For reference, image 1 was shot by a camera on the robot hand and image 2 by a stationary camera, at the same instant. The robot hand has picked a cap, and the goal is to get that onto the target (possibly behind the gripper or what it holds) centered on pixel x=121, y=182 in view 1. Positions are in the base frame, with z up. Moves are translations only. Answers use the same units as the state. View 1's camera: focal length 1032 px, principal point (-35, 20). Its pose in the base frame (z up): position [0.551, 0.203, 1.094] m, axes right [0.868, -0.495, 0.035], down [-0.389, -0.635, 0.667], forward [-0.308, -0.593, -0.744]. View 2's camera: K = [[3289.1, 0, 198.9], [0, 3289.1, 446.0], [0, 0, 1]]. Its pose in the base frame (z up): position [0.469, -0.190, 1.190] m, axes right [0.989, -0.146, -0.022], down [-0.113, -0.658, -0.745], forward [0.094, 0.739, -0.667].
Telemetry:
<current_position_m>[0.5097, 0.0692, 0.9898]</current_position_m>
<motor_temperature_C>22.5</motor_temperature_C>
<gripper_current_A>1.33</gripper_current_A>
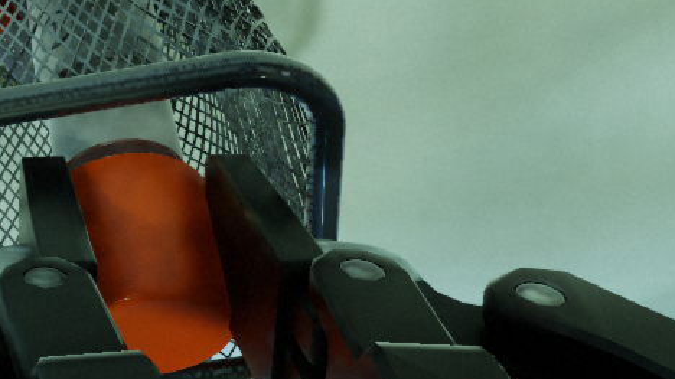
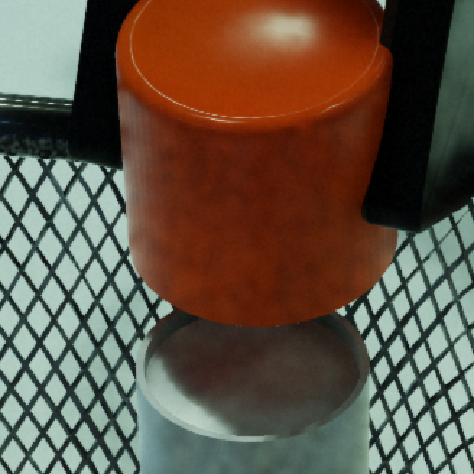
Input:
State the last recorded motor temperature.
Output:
22.5 C
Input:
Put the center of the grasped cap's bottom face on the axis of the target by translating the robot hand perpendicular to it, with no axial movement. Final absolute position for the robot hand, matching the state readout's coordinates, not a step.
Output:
[0.5073, 0.0617, 0.9898]
